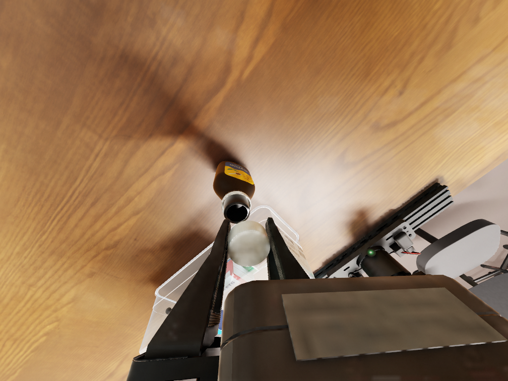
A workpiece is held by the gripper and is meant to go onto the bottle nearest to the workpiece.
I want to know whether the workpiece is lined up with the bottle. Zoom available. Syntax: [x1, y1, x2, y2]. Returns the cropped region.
[200, 180, 300, 280]
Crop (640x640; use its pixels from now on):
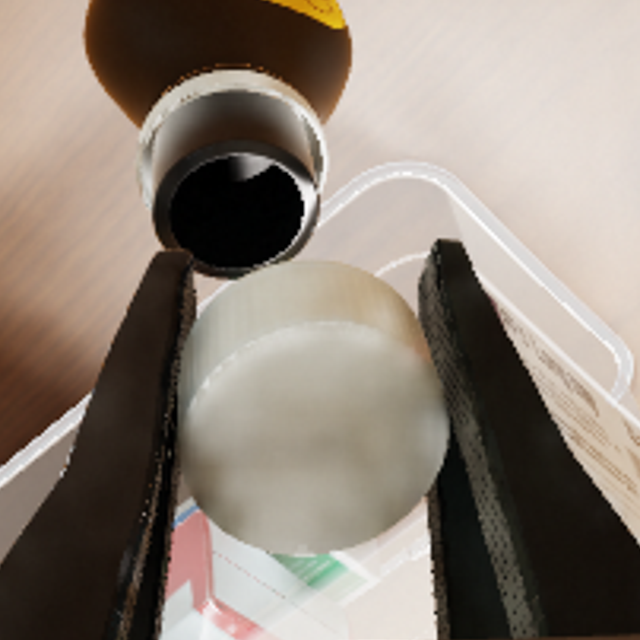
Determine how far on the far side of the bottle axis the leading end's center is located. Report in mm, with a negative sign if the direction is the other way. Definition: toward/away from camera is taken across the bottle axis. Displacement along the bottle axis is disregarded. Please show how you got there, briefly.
Leading end at (304, 374), bottle at (237, 213)
Gap along the axis ≈ 30.8 mm
Pushed straight on, it lands at (281, 227)
Its miss has a component of 19.6 px further from the camera
Scale that way ≈ 5.65 px/mm
Offset = 19.6 / 5.65 = 3.5 mm
Answer: 3.5
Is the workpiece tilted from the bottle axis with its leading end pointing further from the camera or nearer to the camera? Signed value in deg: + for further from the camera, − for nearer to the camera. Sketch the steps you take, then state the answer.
Leading end at (304, 374)
10 mm back along its center line: (313, 423)
If it were straight, that would be at (314, 437)
The difference has a component of 12.3 px nearer to the camera
At about 6.57 px/mm, that's 12.3 / 6.57 = 1.9 mm
Its back end leans asin(1.9 / 10) = 11° that way, so its leading end points further from the camera
Answer: 11
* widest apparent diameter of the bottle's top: 169 px
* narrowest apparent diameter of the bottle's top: 140 px
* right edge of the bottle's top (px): (322, 201)
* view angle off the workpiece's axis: 32°
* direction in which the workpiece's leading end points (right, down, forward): [-0.13, -0.26, 0.96]
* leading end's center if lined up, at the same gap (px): (251, 360)
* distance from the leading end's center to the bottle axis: 7.1 mm
